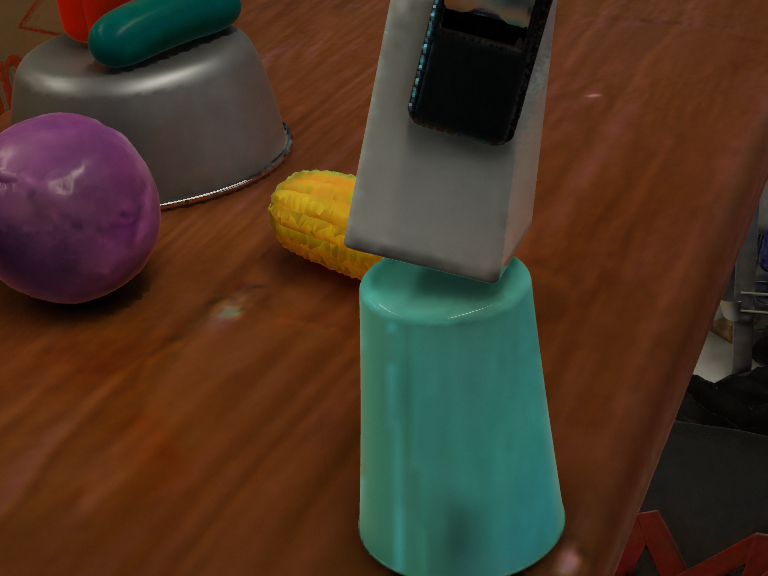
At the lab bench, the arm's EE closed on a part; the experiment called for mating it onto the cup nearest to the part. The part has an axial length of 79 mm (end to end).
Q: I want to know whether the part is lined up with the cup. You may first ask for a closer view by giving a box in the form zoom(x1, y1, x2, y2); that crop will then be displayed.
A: zoom(290, 120, 610, 440)
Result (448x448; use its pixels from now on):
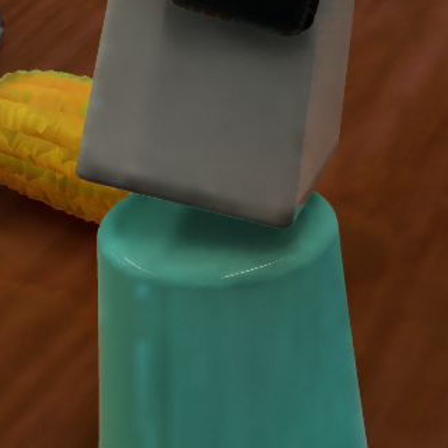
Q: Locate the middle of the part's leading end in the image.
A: [209, 166]
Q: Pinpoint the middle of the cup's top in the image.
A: [216, 218]
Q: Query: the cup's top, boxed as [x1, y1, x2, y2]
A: [98, 167, 334, 273]
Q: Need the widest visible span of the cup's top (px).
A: 236
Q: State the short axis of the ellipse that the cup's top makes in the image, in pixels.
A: 105
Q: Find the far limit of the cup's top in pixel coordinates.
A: [212, 167]
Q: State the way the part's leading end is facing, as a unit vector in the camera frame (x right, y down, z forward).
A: [-0.12, 0.89, 0.44]
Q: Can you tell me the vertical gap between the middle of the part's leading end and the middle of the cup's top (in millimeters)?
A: 7
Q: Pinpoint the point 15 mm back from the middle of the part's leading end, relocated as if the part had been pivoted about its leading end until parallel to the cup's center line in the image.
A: [203, 79]
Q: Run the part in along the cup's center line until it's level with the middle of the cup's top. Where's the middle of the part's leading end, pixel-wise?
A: [212, 202]
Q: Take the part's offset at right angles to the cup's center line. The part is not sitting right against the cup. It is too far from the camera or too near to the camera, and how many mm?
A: Too far from the camera, by 6 mm.
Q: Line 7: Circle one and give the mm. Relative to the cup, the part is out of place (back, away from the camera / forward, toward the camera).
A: Back, away from the camera, 6 mm
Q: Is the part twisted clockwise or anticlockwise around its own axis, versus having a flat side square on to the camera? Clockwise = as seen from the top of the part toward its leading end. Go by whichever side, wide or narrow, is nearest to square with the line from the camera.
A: Clockwise
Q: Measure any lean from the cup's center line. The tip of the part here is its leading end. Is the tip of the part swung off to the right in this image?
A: No.
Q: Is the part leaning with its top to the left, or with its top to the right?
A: Top to the right
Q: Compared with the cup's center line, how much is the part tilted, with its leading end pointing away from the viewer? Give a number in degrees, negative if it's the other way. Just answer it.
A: -0.6
